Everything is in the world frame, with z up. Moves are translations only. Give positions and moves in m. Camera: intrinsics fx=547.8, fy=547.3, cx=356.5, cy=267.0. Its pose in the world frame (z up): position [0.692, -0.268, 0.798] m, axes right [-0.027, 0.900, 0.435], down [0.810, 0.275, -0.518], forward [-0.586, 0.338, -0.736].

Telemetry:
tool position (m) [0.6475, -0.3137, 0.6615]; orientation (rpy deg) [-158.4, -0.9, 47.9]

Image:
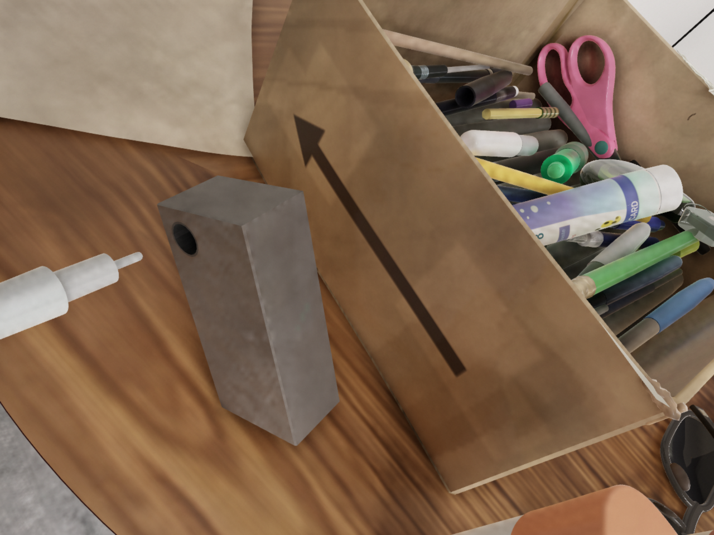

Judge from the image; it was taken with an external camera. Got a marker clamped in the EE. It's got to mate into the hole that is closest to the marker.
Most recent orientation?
[-158.4, -0.9, 47.9]
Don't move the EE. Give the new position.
[0.6475, -0.3137, 0.6615]
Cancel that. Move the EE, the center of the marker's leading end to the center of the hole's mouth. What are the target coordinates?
[0.6398, -0.3038, 0.6637]
